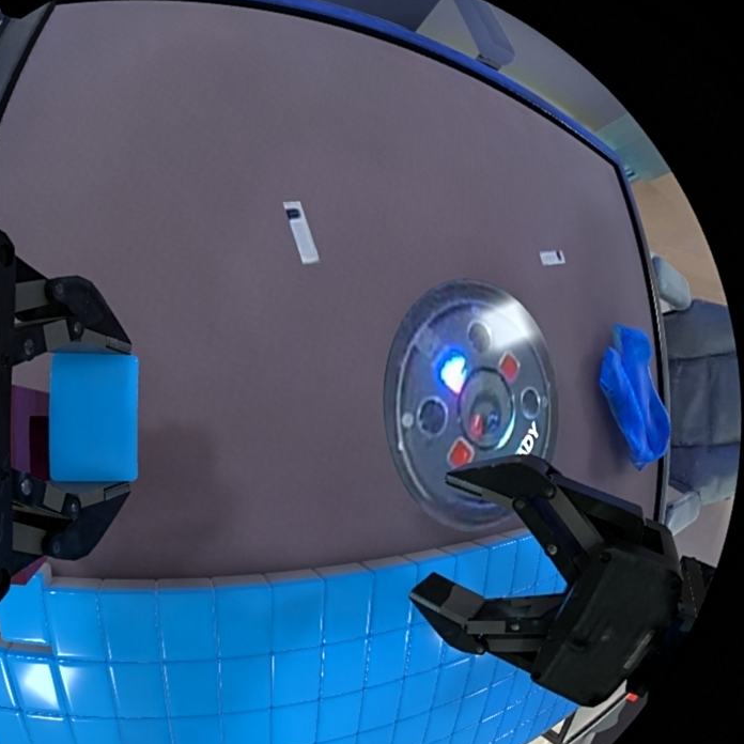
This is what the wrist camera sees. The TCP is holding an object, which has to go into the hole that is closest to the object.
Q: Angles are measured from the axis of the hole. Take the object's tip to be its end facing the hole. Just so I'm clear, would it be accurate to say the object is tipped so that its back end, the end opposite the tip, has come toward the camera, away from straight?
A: No
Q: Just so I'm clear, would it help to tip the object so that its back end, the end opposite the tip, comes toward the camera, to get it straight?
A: Yes
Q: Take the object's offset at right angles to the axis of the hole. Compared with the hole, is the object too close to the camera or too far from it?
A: Too close
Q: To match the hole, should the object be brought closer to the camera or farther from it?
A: Farther
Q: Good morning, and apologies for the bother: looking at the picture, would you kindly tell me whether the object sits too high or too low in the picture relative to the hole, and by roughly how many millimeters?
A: Too high, by 26 mm
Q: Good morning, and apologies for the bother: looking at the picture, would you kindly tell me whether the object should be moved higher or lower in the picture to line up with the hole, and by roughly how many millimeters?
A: Lower, by 26 mm
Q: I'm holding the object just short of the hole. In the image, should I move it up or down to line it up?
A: down
